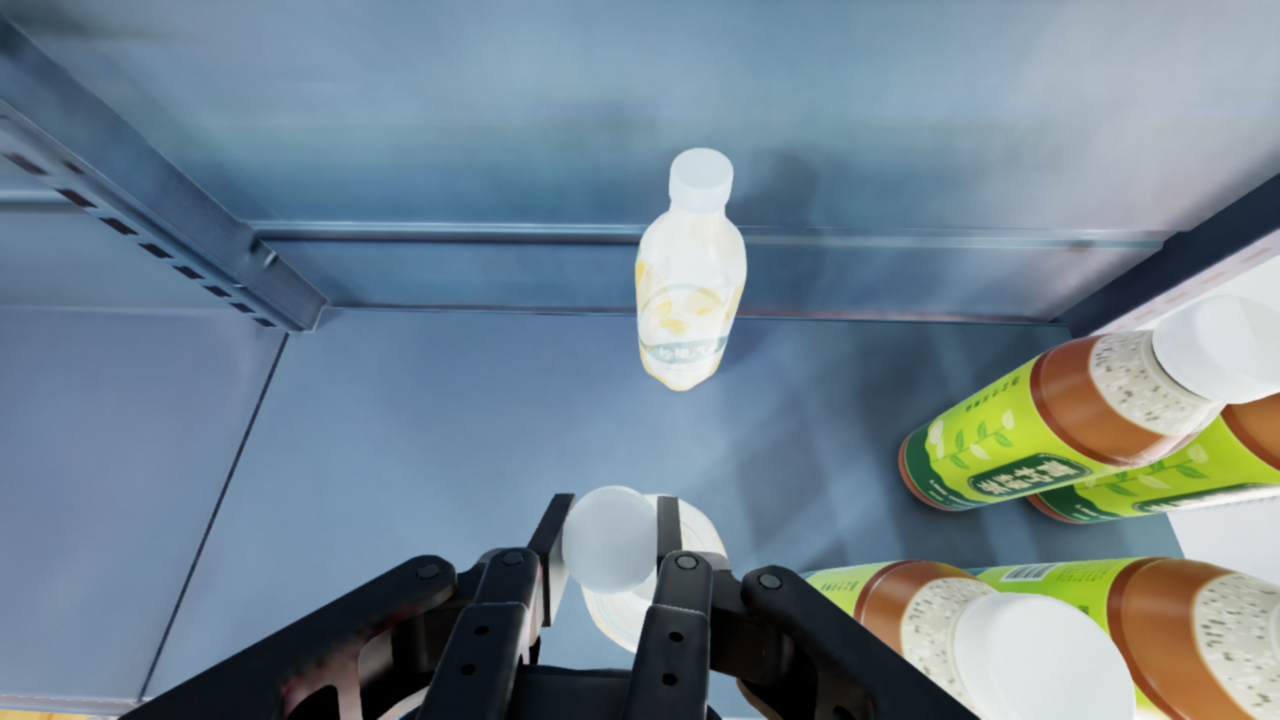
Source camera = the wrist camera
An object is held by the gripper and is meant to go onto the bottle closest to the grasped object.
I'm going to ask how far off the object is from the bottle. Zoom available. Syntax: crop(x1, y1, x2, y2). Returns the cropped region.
crop(460, 420, 710, 670)
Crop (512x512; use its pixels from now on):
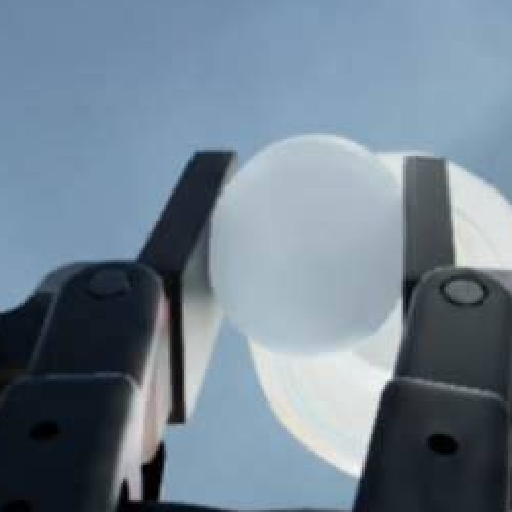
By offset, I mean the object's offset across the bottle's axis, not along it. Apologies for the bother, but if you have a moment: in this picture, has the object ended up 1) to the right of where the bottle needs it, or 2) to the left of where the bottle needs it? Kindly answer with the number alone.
2
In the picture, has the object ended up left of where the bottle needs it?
Yes
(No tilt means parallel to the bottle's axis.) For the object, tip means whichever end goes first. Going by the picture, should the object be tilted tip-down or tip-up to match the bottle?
tip-down
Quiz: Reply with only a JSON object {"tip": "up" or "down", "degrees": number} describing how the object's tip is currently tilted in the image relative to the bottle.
{"tip": "up", "degrees": 13}
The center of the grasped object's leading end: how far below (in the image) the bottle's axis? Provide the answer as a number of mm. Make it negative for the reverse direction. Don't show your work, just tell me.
-8
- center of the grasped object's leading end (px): (316, 234)
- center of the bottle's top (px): (398, 289)
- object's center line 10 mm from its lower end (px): (310, 244)
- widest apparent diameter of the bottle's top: 170 px
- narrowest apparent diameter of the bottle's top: 156 px
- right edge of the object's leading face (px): (412, 233)
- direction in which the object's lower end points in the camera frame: [0.02, 0.21, 0.98]
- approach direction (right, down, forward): [0.03, 0.42, 0.91]
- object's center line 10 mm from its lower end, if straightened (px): (310, 228)
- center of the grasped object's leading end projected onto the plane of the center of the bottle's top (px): (319, 237)
